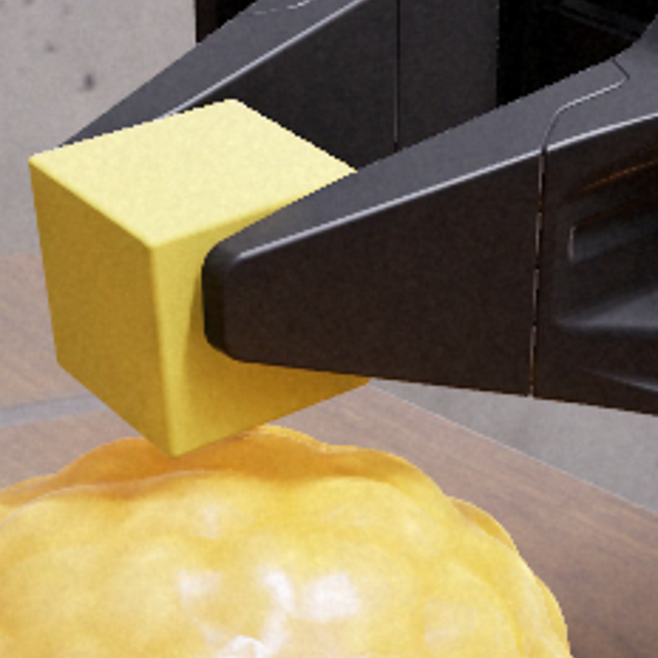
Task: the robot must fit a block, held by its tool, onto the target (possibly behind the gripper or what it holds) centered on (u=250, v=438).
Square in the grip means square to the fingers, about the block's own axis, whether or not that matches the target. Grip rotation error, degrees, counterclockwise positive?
-5°
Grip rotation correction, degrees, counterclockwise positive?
+5°
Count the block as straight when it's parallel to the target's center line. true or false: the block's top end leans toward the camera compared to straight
true
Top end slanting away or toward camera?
toward
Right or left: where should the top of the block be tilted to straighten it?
right
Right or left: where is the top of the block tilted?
left
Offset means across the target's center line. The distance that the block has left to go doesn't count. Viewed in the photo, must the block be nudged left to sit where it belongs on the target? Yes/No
No
